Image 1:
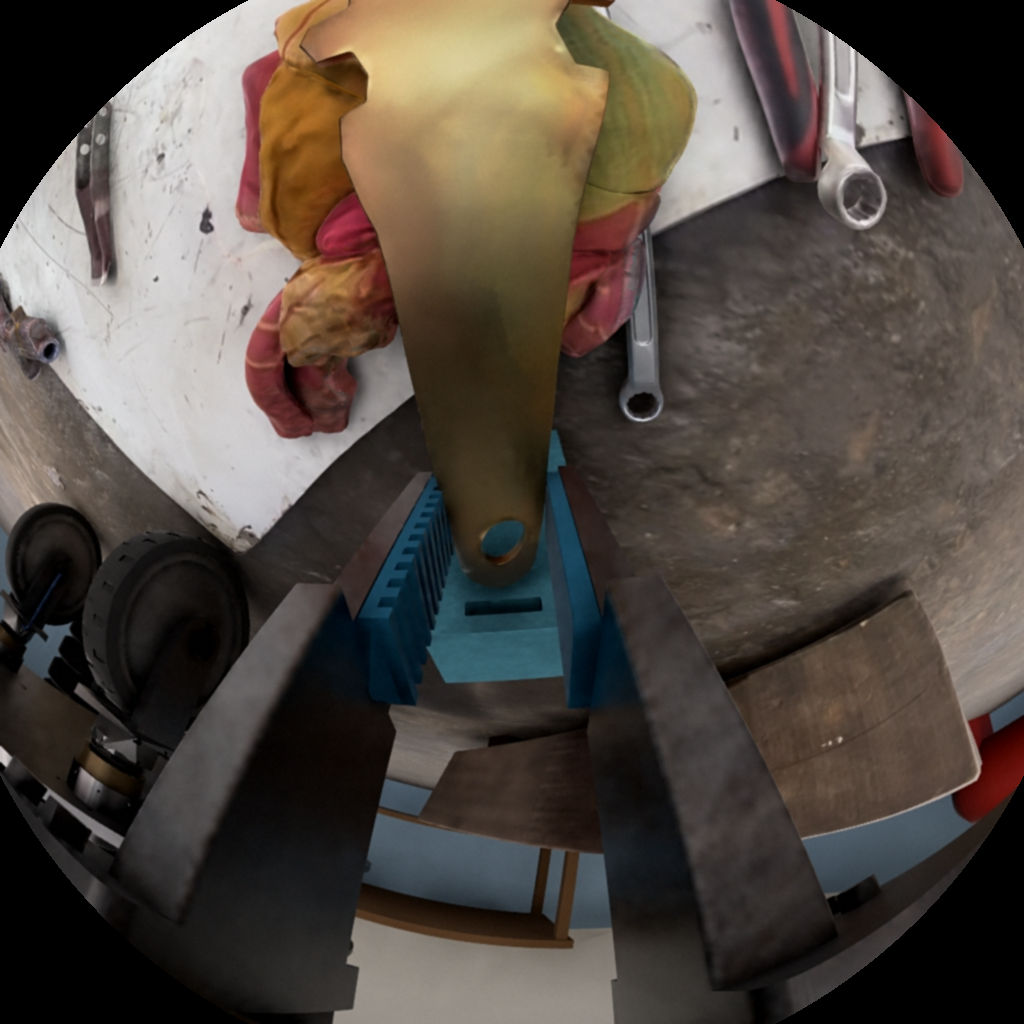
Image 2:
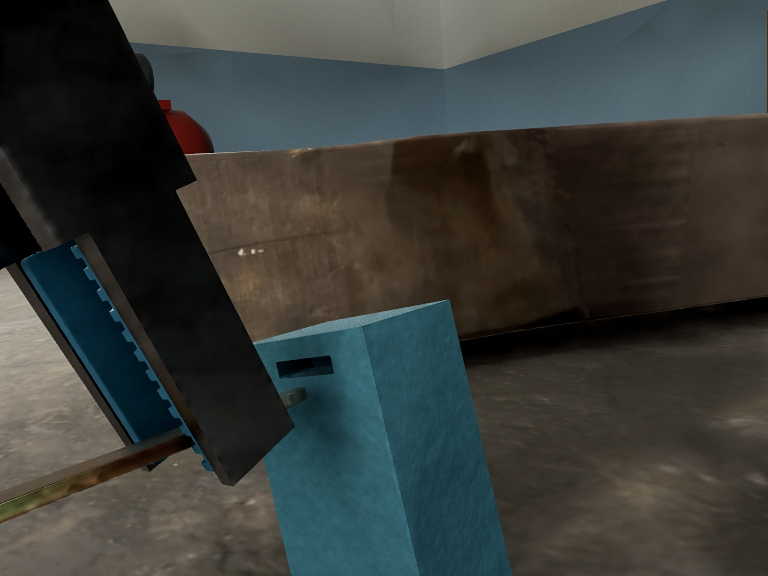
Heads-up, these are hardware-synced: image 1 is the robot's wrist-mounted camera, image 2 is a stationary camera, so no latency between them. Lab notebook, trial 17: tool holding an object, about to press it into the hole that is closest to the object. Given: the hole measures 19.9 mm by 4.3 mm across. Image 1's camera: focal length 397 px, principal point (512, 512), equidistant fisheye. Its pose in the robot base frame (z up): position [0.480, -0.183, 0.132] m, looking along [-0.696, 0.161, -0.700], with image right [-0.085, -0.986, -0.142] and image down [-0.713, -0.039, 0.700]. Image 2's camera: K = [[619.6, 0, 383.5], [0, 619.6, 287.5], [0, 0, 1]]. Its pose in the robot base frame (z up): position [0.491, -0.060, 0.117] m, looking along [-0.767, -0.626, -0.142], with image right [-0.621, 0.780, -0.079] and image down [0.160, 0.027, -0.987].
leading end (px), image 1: (500, 584)
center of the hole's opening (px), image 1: (503, 606)
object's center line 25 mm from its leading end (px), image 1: (493, 516)
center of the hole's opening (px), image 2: (303, 367)
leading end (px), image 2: (301, 392)
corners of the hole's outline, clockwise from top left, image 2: (275, 362), (330, 355), (334, 373), (279, 379)
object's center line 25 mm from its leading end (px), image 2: (208, 427)
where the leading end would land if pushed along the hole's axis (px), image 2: (309, 389)
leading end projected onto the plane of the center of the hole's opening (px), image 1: (500, 589)
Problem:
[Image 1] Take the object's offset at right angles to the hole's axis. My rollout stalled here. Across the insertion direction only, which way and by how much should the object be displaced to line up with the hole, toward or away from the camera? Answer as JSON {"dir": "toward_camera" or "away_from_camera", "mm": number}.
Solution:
{"dir": "toward_camera", "mm": 5.3}
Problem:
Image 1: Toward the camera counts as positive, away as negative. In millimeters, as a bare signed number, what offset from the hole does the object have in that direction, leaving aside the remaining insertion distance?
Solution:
-5.3
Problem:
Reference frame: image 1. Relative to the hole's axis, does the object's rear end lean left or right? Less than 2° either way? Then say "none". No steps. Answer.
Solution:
none
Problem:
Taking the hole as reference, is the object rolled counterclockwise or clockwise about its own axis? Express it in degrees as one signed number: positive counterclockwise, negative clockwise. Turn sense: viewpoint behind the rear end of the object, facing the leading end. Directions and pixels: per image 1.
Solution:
6
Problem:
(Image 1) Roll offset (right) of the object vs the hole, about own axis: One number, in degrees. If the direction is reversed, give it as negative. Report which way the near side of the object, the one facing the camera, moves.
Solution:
6
